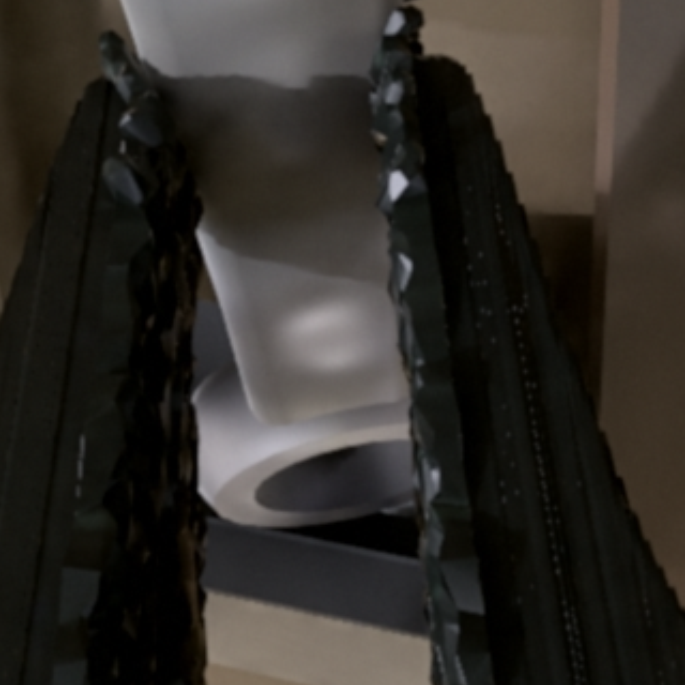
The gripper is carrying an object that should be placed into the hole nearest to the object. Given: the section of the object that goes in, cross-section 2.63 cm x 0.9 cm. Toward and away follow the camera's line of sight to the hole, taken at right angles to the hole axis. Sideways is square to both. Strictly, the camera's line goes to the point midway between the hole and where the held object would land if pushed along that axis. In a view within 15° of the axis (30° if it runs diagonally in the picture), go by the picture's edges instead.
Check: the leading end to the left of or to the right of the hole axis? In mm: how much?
right, 4.5 mm
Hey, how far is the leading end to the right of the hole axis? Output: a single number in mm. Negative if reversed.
4.5
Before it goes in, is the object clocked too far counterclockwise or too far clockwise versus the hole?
counterclockwise
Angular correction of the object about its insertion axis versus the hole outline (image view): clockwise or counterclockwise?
clockwise
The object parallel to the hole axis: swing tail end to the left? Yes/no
yes
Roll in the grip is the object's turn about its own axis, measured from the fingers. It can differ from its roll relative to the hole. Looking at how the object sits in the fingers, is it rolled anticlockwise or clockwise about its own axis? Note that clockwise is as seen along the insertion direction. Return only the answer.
anticlockwise
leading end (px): [348, 471]
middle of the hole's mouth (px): [299, 480]
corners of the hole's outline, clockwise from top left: [173, 403], [452, 456], [434, 563], [149, 504]
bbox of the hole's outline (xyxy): [149, 403, 452, 563]
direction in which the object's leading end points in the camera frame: [0.15, 0.55, 0.82]
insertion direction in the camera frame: [0.21, 0.52, 0.83]
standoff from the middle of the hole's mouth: 1.8 mm
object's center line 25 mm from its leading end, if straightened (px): [314, 387]
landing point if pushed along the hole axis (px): [350, 476]
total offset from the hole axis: 4.8 mm
